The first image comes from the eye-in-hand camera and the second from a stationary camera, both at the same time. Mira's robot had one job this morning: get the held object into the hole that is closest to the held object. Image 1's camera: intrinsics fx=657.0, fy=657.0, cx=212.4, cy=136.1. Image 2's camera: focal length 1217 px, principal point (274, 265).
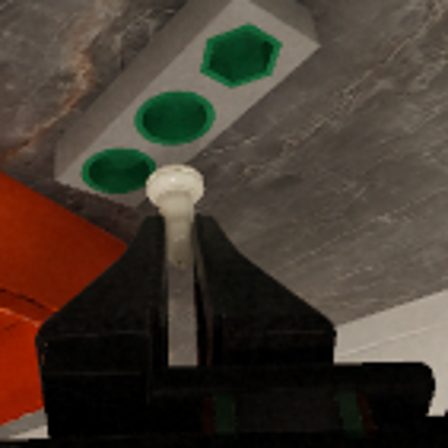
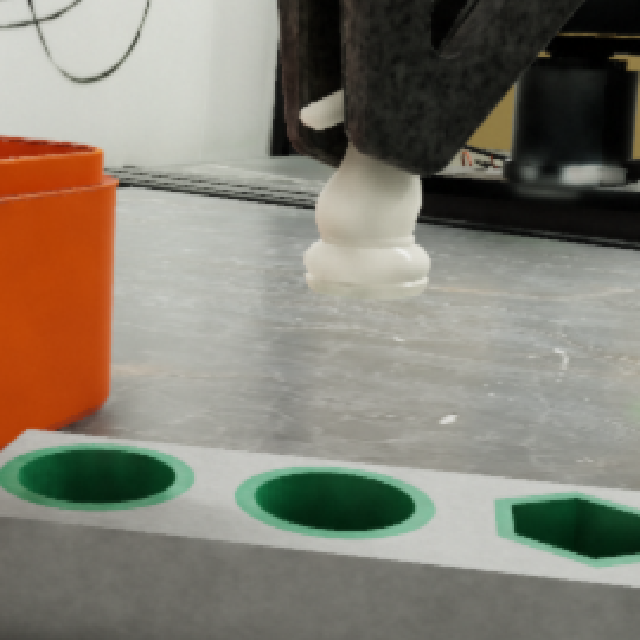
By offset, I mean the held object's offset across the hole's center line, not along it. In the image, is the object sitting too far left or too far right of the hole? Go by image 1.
Left
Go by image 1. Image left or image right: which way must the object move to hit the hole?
Image right
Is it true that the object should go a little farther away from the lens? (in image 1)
Yes
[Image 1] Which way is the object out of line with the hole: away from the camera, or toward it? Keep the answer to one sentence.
It is out of line toward the camera.
